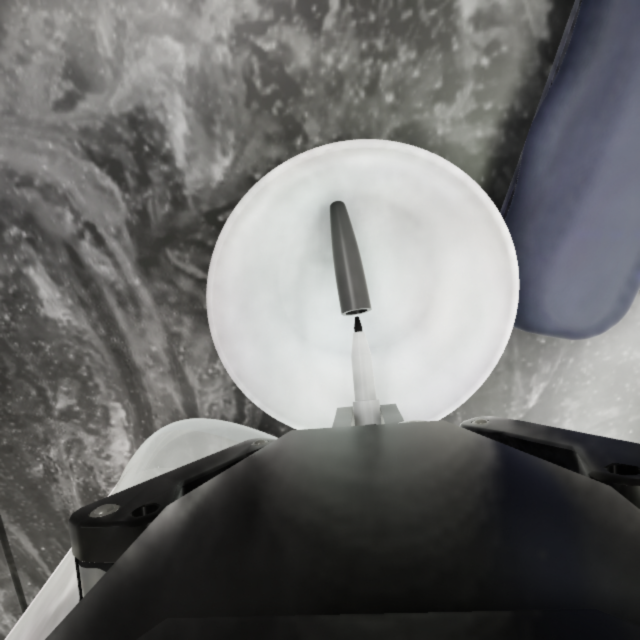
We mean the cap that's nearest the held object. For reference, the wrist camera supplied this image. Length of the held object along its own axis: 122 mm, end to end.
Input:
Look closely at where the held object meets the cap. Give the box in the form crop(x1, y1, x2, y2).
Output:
crop(300, 300, 400, 400)
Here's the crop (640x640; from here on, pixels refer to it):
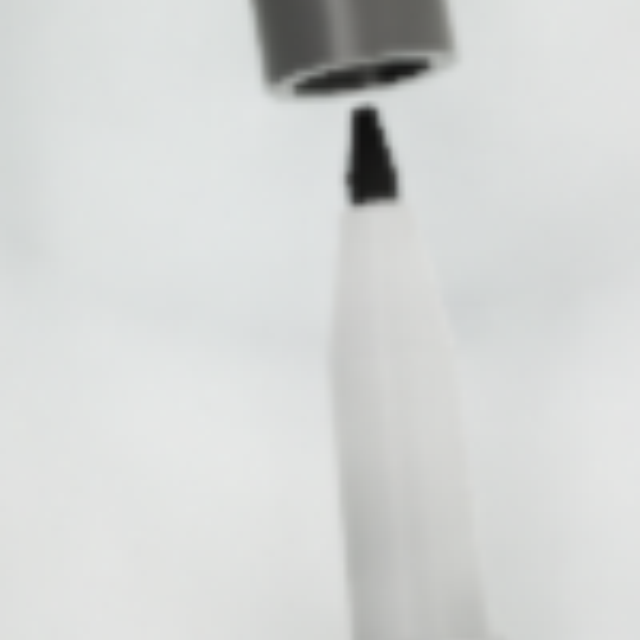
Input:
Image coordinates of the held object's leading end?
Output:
(363, 102)
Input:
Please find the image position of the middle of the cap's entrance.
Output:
(362, 76)
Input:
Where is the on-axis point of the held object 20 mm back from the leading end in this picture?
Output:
(396, 407)
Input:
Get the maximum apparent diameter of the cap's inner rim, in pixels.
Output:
143 px
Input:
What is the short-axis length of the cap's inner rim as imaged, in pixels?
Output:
25 px
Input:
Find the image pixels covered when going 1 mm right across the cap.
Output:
15.3
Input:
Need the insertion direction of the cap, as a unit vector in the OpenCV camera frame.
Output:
[-0.16, -0.97, 0.17]
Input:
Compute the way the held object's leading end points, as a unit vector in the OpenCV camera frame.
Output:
[-0.09, -0.98, 0.18]
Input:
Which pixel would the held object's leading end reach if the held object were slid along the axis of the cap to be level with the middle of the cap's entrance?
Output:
(359, 77)
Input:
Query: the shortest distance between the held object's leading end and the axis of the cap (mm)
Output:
0.2 mm
